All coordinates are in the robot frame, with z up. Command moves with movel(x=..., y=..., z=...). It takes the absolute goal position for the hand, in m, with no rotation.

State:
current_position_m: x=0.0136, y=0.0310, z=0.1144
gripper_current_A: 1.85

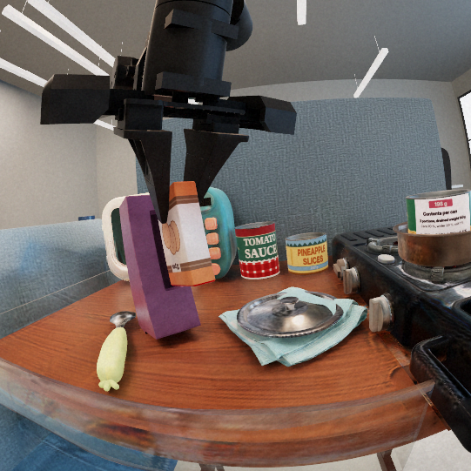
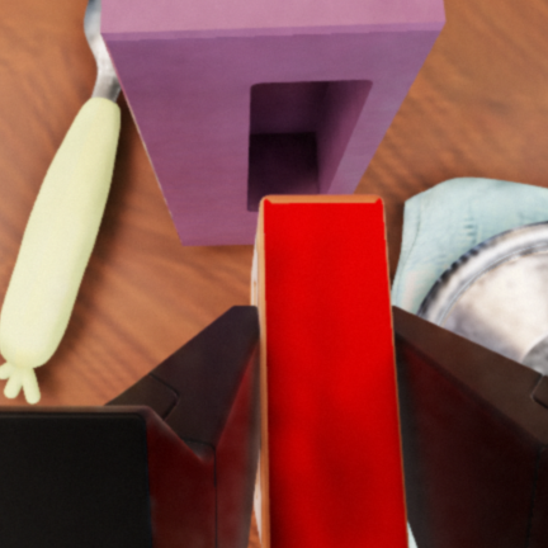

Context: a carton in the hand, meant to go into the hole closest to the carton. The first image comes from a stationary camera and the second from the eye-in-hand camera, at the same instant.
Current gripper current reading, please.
1.85 A
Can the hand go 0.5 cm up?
movel(x=0.0136, y=0.0310, z=0.1194)
